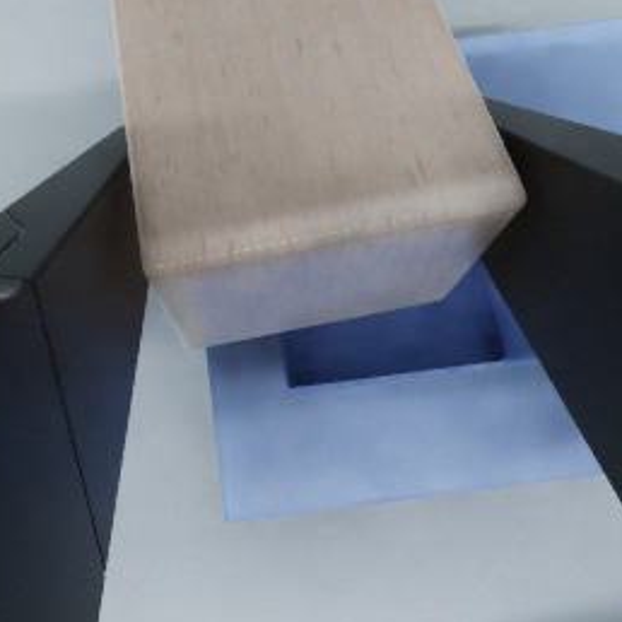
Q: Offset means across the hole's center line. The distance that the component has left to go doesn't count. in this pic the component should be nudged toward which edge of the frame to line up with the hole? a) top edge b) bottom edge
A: b
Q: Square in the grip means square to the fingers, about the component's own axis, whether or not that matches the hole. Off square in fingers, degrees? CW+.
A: -5°
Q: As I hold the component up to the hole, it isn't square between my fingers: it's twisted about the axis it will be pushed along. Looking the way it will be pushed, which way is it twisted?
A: Counterclockwise
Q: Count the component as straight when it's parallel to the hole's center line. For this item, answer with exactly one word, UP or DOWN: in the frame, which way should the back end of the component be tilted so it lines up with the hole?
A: DOWN
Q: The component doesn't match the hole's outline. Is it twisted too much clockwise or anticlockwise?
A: anticlockwise
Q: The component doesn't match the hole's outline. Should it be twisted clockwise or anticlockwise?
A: clockwise
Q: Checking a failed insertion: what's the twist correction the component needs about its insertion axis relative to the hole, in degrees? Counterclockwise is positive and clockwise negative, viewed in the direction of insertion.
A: -4°
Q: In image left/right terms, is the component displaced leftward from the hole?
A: Yes
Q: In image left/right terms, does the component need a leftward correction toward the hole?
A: No
